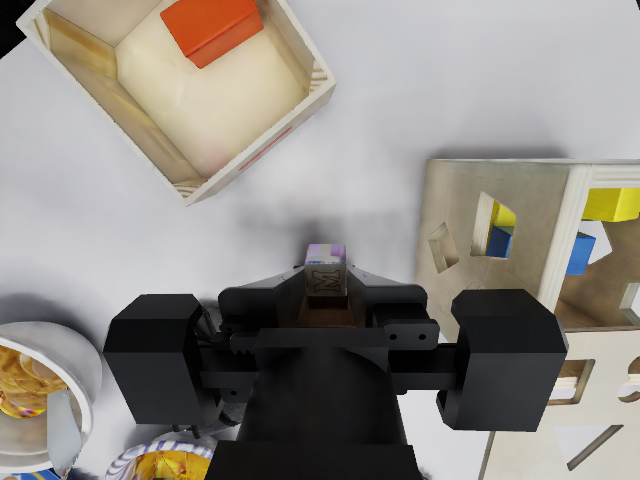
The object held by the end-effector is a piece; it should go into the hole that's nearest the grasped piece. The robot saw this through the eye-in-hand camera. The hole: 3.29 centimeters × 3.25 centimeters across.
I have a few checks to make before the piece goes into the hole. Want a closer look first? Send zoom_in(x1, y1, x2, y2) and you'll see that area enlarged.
zoom_in(290, 230, 390, 330)
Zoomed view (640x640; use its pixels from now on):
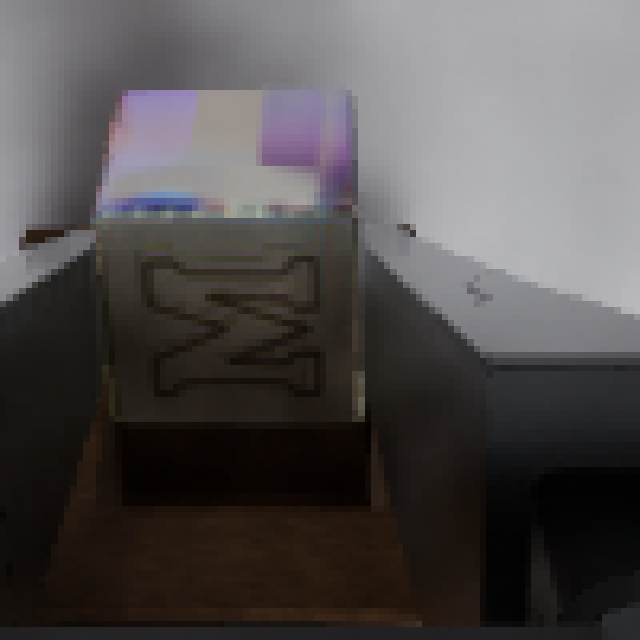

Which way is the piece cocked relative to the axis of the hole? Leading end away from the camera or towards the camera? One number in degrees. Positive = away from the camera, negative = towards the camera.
10

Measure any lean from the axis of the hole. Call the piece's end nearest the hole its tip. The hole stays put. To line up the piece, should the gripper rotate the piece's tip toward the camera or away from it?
Rotate the tip 10° toward the camera.

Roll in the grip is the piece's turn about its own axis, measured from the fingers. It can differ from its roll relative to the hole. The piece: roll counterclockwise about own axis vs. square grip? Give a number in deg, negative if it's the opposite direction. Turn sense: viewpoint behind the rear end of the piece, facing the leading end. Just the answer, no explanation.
-1

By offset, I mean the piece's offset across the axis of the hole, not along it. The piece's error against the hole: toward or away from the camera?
Away

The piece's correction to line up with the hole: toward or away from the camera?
Toward

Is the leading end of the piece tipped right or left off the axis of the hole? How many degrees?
Right, 1°
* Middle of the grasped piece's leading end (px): (240, 353)
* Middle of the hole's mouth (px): (240, 433)
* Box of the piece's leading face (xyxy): [110, 285, 362, 429]
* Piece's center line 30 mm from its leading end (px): (231, 145)
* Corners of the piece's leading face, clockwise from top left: (133, 286), (357, 285), (362, 429), (110, 428)
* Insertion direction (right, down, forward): [0.02, 0.95, 0.30]
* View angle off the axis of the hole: 60°
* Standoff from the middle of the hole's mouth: 5 mm
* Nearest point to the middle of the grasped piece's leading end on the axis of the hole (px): (239, 392)
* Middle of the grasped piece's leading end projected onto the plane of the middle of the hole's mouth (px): (241, 392)
